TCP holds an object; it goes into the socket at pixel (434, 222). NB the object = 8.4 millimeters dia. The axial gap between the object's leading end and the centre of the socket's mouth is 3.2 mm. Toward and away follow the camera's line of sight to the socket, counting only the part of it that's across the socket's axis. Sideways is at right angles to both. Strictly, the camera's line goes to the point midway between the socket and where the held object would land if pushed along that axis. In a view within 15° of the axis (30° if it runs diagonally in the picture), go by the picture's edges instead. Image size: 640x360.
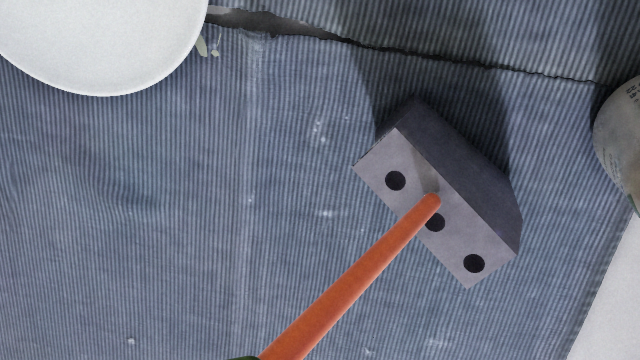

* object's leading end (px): (432, 200)
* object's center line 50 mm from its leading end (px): (397, 237)
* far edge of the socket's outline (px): (430, 230)
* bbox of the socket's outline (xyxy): [424, 212, 445, 231]
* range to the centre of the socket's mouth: 27.9 cm
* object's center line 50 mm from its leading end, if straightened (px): (407, 248)
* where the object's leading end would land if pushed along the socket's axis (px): (434, 198)

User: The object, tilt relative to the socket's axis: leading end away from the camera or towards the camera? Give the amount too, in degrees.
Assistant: away, 2°

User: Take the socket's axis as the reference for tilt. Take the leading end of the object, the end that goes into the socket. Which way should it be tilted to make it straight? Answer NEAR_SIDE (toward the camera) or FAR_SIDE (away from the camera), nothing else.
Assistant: NEAR_SIDE

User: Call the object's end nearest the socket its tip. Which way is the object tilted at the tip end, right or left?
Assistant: Right

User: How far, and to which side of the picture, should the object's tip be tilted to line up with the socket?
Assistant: 6° to the left

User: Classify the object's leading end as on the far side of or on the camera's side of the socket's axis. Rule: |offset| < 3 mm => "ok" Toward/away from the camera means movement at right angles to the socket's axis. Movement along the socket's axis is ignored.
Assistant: camera's side
